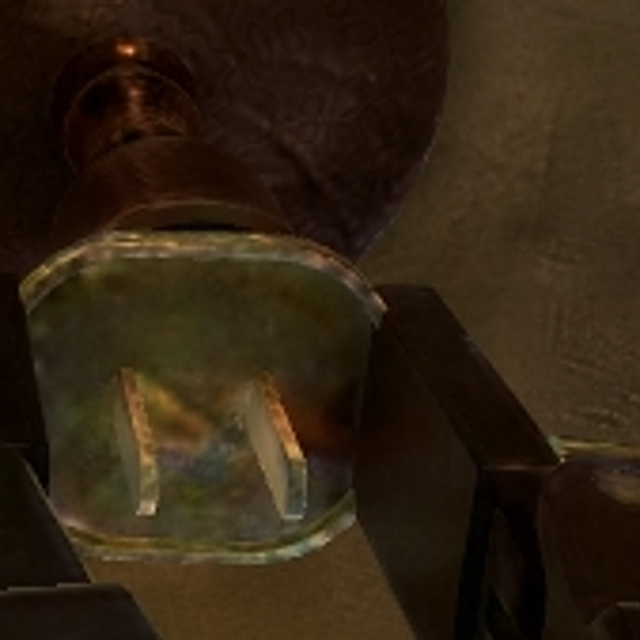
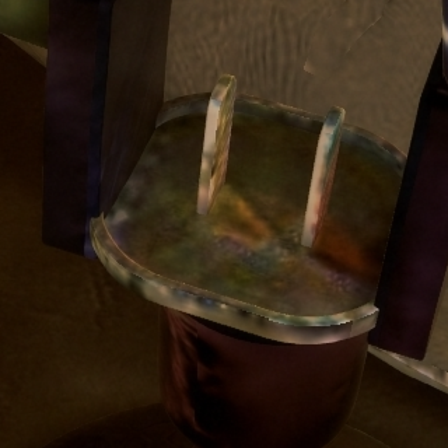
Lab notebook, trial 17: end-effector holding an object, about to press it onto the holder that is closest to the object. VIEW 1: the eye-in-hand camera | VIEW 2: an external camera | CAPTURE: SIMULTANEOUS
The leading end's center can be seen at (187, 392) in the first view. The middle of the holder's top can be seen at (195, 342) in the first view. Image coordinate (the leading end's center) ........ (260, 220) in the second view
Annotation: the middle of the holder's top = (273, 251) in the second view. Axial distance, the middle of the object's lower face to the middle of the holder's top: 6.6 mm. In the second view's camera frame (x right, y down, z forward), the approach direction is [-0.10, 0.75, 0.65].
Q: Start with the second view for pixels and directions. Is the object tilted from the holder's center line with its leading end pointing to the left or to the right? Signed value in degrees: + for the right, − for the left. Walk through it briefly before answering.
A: Leading end at (260, 220)
10 mm back along its center line: (269, 158)
If it were straight, that would be at (268, 157)
The difference has a component of 1.7 px to the right
At about 8.9 px/mm, that's 1.7 / 8.9 = 0.2 mm
Its back end leans asin(0.2 / 10) = 1° that way, so its leading end points to the left
Final answer: -1
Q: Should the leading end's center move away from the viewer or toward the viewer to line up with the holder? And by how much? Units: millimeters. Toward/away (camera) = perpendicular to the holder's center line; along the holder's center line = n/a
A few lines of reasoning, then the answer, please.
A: The second view: leading end at (260, 220), holder at (273, 251)
The first view: leading end at (187, 392), holder at (195, 342)
Let g be the gap along the axis, d the offset away from the second view's camera, and s the offset to the right in the second view
s ≈ -1.9 mm
In the second view it looks 3.3 mm out along the axis: 0.7 g + 0.71 d + 0.01 s = 3.3
In the first view it looks 4.4 mm out along the axis: 0.46 g - 0.88 d + 0.11 s = 4.4
Solving: g = 6.6 mm, d = -1.8 mm
Final answer: away, 1.8 mm
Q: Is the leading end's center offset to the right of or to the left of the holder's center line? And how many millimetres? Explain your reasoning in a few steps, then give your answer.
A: Leading end at (260, 220), holder at (273, 251)
Gap along the axis ≈ 6.6 mm
Pushed straight on, it lands at (256, 259)
Its miss has a component of 16.1 px to the left
Scale that way ≈ 8.37 px/mm
Offset = 16.1 / 8.37 = 1.9 mm
Final answer: left, 1.9 mm
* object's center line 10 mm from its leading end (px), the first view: (205, 444)
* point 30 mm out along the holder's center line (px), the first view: (246, 502)
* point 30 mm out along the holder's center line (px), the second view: (298, 57)
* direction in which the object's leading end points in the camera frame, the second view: [-0.12, 0.74, 0.66]
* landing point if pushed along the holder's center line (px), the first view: (178, 361)
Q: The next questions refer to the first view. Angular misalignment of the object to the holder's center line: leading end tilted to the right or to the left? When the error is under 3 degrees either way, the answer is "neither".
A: neither
